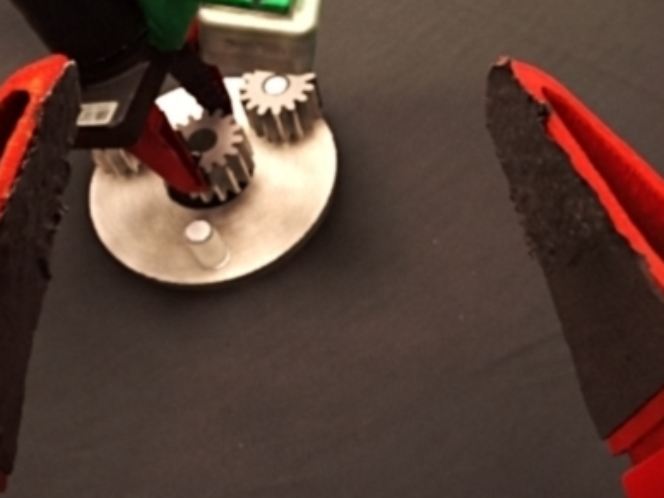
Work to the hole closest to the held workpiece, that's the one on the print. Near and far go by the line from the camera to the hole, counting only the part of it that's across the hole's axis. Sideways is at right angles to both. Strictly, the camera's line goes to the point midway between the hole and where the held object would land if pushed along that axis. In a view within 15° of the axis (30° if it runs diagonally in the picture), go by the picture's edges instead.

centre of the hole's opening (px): (207, 170)
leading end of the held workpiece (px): (216, 168)
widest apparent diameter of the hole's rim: 93 px
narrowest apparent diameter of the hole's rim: 71 px
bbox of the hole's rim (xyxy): [163, 134, 253, 209]
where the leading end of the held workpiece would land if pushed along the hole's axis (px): (220, 176)
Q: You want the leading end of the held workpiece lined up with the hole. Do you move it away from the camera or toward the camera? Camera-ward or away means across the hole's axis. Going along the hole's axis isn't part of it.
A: away
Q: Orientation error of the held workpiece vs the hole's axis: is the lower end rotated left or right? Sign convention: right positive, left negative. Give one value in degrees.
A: 1
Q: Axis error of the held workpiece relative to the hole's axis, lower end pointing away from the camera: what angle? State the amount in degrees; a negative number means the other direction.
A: 1
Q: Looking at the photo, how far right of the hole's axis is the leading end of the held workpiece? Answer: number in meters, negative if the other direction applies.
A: 0.005
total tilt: 1 degree
